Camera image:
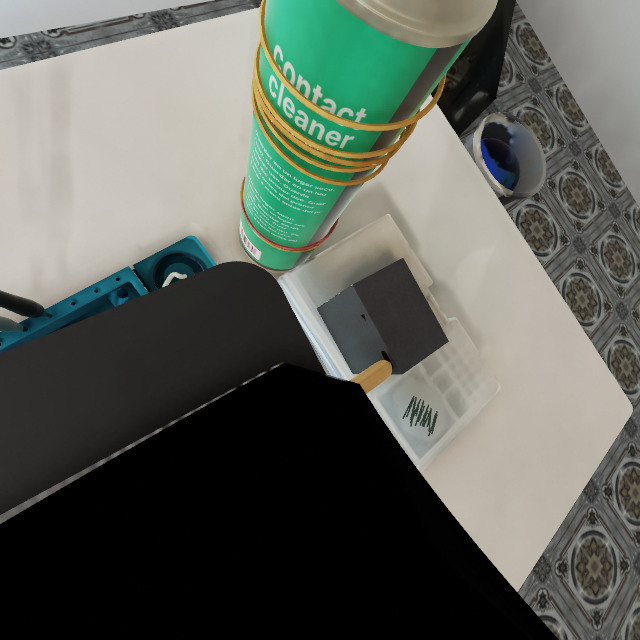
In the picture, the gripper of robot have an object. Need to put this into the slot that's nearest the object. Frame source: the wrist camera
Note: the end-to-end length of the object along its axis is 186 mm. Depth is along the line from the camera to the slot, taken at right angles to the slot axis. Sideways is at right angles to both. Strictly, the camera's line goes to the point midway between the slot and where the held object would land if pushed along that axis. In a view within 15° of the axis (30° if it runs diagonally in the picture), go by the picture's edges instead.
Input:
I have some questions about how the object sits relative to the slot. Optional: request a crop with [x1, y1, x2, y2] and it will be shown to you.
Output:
[350, 310, 450, 410]
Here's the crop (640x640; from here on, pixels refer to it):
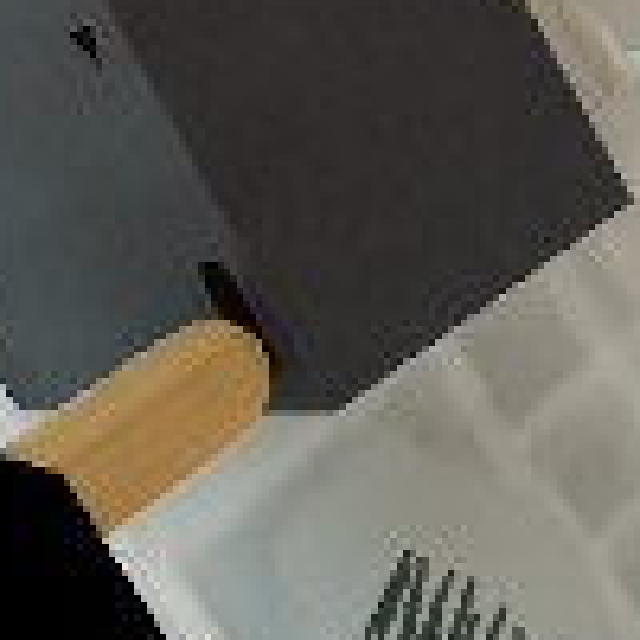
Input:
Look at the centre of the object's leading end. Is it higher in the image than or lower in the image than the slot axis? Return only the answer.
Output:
Lower
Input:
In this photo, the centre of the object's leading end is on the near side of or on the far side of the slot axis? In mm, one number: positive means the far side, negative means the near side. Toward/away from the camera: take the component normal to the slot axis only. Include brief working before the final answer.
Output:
Leading end at (255, 350), slot at (238, 318)
Gap along the axis ≈ 3.1 mm
Pushed straight in, it lands at (282, 331)
Its miss has a component of 28.2 px to the near side
Scale that way ≈ 5.33 px/mm
Offset = 28.2 / 5.33 = 5.3 mm
Answer: -5.3
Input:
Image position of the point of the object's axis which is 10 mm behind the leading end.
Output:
(172, 408)
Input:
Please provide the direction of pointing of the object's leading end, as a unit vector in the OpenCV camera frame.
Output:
[0.78, -0.41, 0.47]
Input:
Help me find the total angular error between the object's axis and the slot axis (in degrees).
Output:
8
